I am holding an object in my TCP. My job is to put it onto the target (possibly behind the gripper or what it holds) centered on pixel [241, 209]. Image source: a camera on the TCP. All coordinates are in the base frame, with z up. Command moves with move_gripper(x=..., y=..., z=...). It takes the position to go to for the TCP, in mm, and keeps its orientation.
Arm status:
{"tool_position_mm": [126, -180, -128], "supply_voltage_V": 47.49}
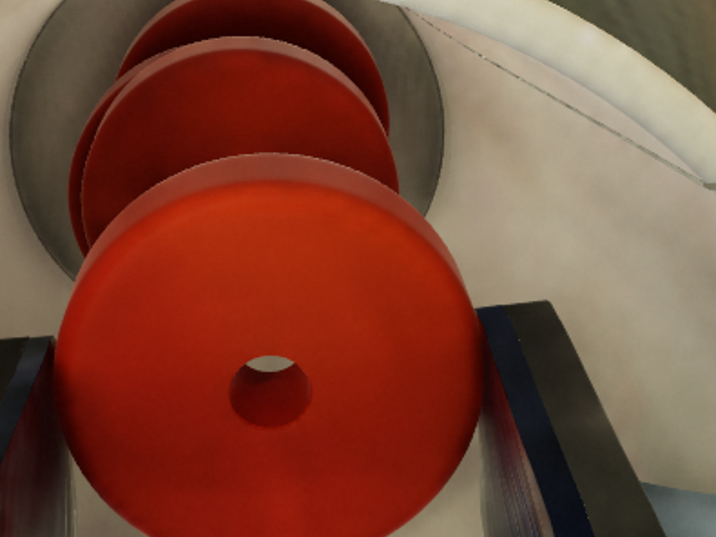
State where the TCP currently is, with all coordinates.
[126, -180, -128]

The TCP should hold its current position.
move_gripper(x=126, y=-180, z=-128)
